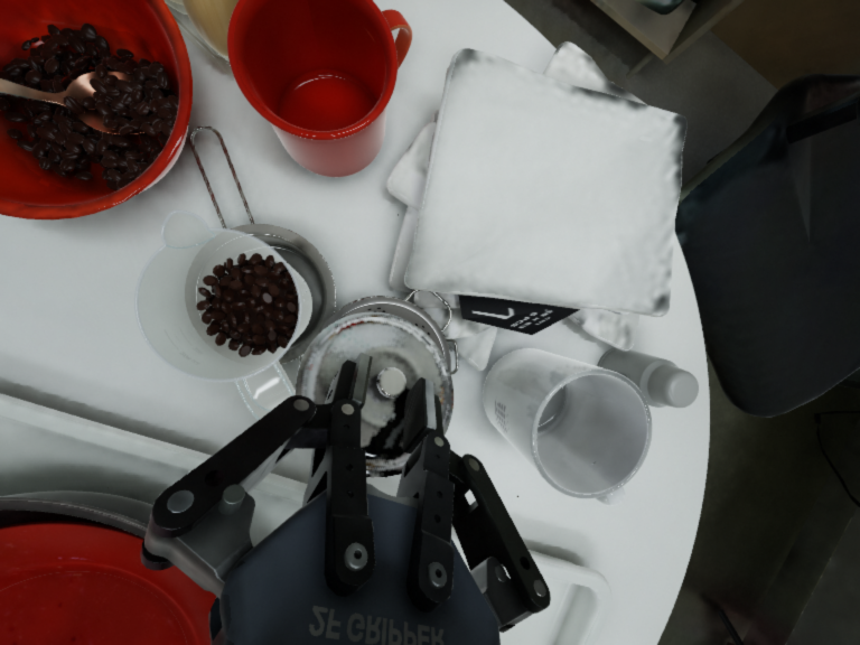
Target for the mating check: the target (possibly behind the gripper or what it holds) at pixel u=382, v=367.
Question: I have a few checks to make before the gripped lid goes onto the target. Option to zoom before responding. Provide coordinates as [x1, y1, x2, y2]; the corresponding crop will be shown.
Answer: [240, 250, 530, 540]
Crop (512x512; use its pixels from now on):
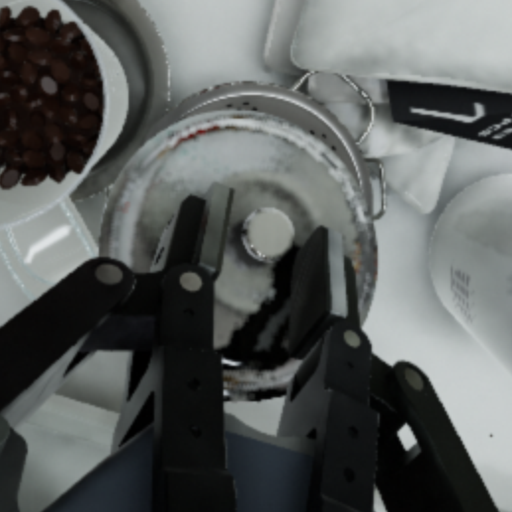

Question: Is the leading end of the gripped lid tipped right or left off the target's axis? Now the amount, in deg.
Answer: left, 18 deg

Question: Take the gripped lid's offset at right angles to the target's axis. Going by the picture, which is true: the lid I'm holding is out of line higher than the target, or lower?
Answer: lower

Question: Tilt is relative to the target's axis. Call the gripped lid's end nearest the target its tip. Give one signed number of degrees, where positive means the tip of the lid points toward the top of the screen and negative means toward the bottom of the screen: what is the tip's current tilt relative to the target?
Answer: -24

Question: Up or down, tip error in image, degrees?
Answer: Down 24°
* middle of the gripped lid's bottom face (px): [251, 244]
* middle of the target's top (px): [251, 207]
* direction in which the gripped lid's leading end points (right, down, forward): [-0.44, 0.35, 0.82]
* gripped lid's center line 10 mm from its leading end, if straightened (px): [252, 252]
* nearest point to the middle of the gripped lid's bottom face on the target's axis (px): [254, 230]
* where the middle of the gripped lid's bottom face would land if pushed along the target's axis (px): [249, 219]
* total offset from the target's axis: 4.7 mm
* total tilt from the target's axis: 31 deg
